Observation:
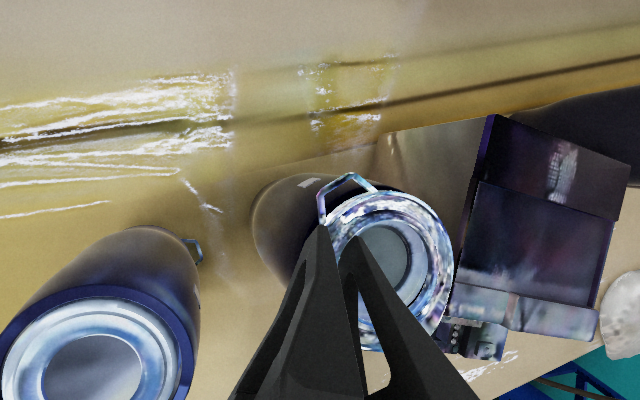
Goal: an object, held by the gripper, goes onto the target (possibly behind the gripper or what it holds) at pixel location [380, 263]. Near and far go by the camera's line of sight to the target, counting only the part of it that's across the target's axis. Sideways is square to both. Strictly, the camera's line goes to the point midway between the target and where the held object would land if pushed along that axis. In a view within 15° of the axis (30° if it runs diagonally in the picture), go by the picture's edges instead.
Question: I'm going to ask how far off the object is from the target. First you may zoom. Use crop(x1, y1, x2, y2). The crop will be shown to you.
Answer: crop(230, 110, 490, 370)
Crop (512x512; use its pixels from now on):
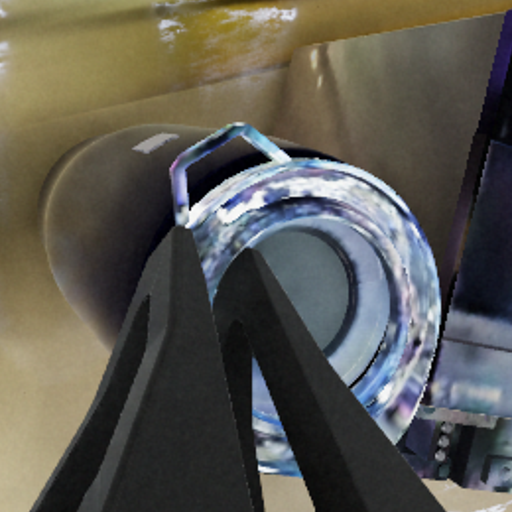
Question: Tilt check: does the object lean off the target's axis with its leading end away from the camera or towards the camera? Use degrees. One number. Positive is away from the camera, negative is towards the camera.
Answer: 0
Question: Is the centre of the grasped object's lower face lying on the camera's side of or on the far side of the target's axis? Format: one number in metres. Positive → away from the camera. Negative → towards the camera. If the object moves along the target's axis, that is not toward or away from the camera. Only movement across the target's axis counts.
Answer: -0.005
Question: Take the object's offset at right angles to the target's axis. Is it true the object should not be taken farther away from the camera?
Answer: No
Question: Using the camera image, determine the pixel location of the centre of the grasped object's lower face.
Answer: (289, 308)
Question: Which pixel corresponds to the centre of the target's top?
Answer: (295, 301)
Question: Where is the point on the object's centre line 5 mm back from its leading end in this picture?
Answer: (299, 314)
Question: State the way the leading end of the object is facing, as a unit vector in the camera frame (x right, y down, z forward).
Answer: [-0.30, -0.10, 0.95]
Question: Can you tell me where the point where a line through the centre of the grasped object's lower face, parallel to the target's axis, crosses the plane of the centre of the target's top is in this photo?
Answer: (273, 299)
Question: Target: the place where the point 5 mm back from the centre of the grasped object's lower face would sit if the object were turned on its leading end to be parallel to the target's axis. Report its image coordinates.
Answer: (299, 313)
